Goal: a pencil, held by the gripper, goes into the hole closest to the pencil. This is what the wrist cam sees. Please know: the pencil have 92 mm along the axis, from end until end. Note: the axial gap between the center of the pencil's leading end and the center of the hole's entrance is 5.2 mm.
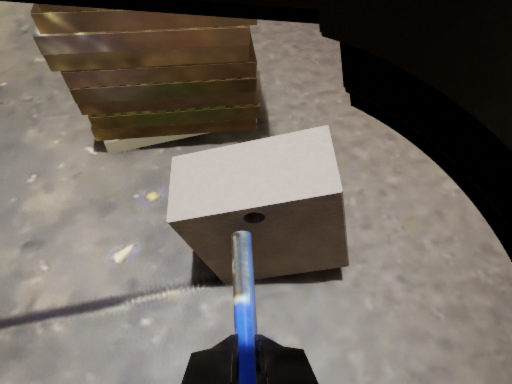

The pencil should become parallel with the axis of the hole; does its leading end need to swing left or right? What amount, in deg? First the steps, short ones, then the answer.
Leading end at (241, 234)
50 mm back along its center line: (247, 366)
If it were straight, that would be at (246, 365)
The difference has a component of 1.2 px right
At about 2.89 px/mm, that's 1.2 / 2.89 = 0.4 mm
Its back end leans asin(0.4 / 50) = 0° that way
Final answer: 0°
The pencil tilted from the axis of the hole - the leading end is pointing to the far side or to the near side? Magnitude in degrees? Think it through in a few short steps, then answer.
Leading end at (241, 234)
50 mm back along its center line: (247, 366)
If it were straight, that would be at (246, 365)
The difference has a component of 1.3 px to the far side
At about 0.48 px/mm, that's 1.3 / 0.48 = 2.7 mm
Its back end leans asin(2.7 / 50) = 3° that way, so its leading end points to the near side
Final answer: near side, 3°
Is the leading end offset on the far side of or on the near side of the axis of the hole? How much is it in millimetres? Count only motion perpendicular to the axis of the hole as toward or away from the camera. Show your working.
Leading end at (241, 234), hole at (254, 217)
Gap along the axis ≈ 5.2 mm
Pushed straight in, it lands at (240, 223)
Its miss has a component of 5.3 px to the far side
Scale that way ≈ 1.16 px/mm
Offset = 5.3 / 1.16 = 4.6 mm
Final answer: far side, 4.6 mm
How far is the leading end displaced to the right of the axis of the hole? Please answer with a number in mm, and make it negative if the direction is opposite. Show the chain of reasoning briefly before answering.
Leading end at (241, 234), hole at (254, 217)
Gap along the axis ≈ 5.2 mm
Pushed straight in, it lands at (240, 223)
Its miss has a component of 13.6 px left
Scale that way ≈ 2.38 px/mm
Offset = 13.6 / 2.38 = 5.7 mm
Final answer: -5.7
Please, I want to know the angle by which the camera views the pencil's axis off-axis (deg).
66°
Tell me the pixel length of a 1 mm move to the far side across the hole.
1.2
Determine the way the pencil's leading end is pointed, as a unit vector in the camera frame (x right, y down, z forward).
[-0.06, -0.86, 0.51]
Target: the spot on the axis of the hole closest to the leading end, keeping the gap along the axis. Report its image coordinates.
(254, 228)
